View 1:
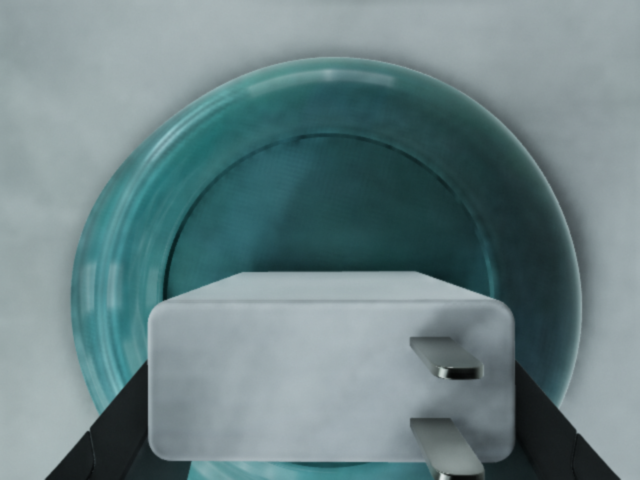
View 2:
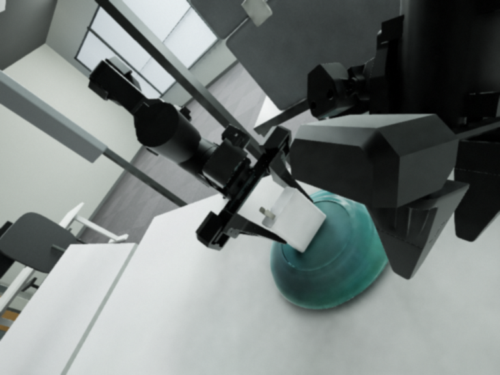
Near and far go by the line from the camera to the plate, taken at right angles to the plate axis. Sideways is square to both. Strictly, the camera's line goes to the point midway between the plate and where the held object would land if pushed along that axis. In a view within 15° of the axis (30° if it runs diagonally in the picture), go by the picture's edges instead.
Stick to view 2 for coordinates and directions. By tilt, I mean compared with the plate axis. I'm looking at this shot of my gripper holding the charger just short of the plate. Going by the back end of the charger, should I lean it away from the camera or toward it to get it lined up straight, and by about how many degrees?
Toward the camera, 5°
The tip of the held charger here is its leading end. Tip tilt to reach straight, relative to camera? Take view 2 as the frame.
5° away from the camera.
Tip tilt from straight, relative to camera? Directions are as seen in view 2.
5° toward the camera.
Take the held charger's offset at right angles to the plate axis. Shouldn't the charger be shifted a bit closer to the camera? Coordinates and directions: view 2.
Yes
